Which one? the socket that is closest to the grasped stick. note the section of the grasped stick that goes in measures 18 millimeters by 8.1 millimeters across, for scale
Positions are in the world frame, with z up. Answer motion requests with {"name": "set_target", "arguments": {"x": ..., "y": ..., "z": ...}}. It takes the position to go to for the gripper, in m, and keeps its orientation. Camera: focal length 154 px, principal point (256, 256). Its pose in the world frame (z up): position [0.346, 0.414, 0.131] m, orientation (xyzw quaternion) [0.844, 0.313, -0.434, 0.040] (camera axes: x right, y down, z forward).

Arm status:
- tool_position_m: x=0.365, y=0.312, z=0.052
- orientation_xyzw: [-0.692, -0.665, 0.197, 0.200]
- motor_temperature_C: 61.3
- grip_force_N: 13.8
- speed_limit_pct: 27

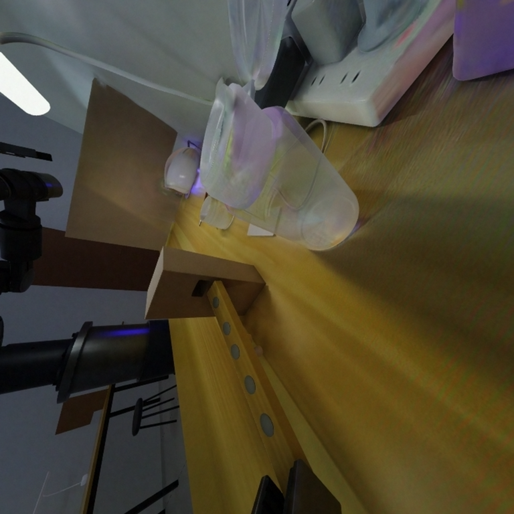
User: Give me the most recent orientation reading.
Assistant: [-0.692, -0.665, 0.197, 0.200]
